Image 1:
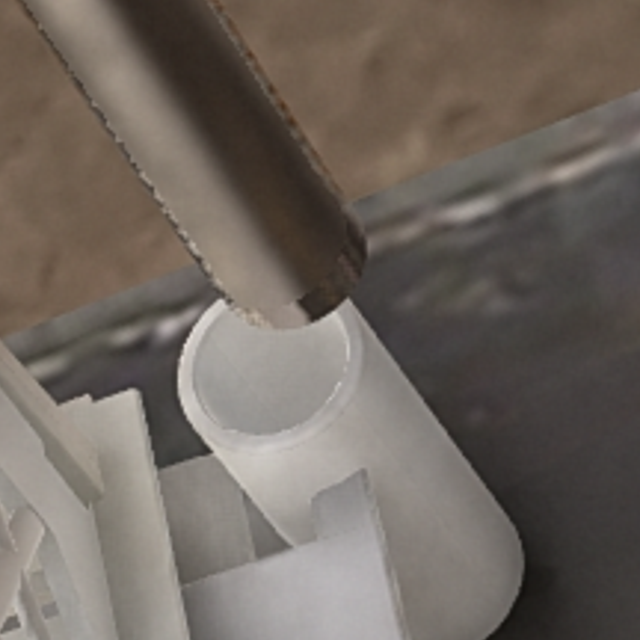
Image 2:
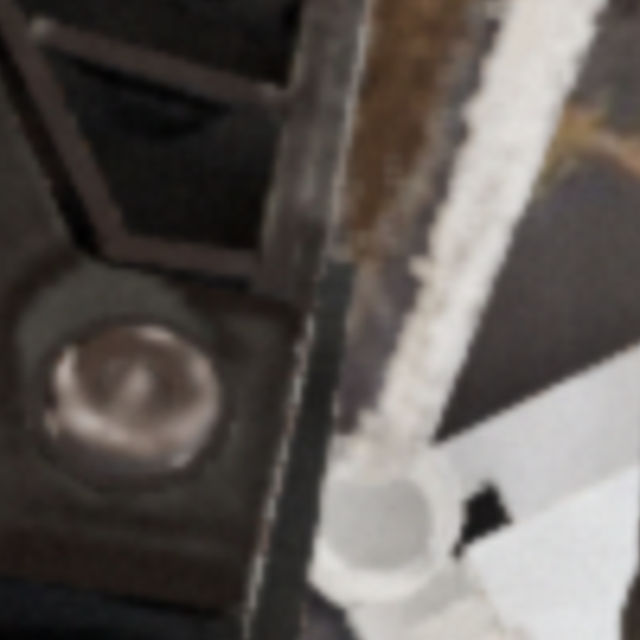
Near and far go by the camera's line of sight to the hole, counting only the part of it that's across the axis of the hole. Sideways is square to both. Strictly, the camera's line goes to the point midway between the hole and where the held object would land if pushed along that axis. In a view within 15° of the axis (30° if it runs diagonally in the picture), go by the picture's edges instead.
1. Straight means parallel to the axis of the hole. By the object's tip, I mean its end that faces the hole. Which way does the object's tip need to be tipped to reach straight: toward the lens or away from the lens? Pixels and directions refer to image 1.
Toward the lens, by 2°.
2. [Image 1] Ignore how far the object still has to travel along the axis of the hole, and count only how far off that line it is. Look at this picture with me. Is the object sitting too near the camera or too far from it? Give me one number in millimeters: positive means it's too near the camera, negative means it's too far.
+4.8 mm
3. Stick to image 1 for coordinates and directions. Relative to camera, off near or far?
Near
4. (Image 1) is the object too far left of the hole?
no
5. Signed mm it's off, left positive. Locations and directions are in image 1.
-7.8 mm
